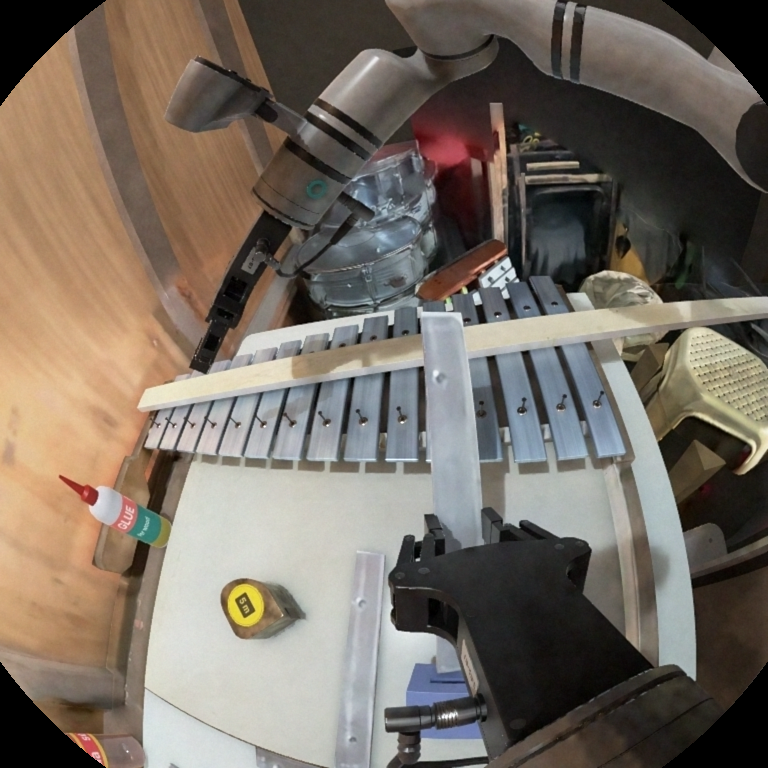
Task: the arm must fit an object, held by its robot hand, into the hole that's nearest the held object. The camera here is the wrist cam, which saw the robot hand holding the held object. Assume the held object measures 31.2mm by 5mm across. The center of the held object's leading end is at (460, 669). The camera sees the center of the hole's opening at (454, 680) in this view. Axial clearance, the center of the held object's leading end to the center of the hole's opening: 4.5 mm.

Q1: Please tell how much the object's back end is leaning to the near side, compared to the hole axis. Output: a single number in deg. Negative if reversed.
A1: 0

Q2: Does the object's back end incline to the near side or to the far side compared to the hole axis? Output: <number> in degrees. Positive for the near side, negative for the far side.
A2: 0

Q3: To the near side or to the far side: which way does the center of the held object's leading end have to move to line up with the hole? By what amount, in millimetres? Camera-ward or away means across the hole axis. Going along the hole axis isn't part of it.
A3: near side, 7.9 mm

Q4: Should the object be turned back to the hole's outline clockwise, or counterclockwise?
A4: clockwise

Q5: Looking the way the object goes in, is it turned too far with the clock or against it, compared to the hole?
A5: Against it

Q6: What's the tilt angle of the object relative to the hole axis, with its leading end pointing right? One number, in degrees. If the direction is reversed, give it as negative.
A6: 1

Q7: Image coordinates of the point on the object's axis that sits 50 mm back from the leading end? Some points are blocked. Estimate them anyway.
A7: (461, 609)

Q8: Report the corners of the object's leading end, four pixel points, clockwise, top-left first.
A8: (436, 671), (481, 663), (483, 667), (438, 675)

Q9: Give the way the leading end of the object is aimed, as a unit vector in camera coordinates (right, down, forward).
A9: [0.05, 0.97, -0.24]

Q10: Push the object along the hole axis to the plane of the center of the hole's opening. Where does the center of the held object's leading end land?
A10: (460, 674)

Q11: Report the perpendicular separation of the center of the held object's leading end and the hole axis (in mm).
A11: 8.5 mm
